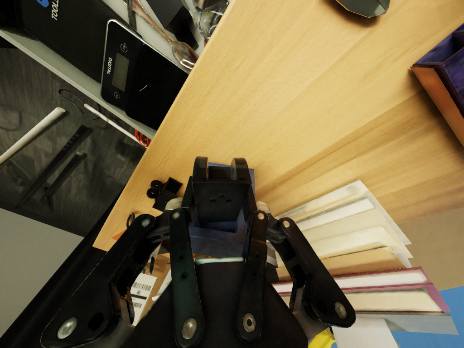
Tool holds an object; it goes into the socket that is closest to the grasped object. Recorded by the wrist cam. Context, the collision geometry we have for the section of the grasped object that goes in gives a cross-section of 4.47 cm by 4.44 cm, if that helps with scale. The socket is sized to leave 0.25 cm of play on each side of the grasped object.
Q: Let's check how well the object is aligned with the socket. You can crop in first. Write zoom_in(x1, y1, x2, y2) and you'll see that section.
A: zoom_in(120, 100, 280, 260)
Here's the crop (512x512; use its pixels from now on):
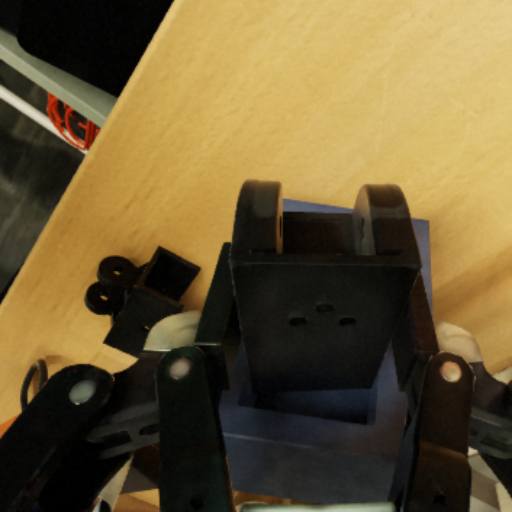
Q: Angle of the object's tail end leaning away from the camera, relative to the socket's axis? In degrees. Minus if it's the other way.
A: -10
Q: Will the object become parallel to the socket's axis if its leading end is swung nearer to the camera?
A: Yes
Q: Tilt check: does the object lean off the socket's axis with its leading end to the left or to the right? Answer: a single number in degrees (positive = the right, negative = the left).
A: -1
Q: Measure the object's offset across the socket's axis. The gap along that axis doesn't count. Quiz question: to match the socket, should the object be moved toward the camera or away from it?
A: Toward it
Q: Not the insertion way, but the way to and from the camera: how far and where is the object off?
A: 5.6 mm too far from the camera
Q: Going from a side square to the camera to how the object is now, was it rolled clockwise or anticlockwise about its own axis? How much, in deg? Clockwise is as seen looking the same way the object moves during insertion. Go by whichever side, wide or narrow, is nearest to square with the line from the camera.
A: 6° anticlockwise
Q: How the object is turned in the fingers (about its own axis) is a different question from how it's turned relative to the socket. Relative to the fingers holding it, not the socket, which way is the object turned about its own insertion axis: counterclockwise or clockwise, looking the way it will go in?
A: Counterclockwise
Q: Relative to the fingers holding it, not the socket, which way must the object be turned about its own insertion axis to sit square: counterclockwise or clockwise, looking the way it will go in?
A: Clockwise
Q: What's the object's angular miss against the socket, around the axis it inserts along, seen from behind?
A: 11 degrees counterclockwise
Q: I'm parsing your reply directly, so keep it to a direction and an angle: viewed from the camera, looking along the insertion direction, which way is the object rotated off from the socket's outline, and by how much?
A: counterclockwise 11°
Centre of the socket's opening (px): [317, 357]
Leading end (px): [312, 336]
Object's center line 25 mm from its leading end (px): [315, 304]
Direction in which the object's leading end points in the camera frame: [-0.13, 0.64, 0.76]
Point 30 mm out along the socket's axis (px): [322, 308]
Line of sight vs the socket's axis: 34°
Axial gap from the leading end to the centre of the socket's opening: 5.6 mm
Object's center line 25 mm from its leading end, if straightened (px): [315, 294]
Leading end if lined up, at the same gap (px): [318, 349]
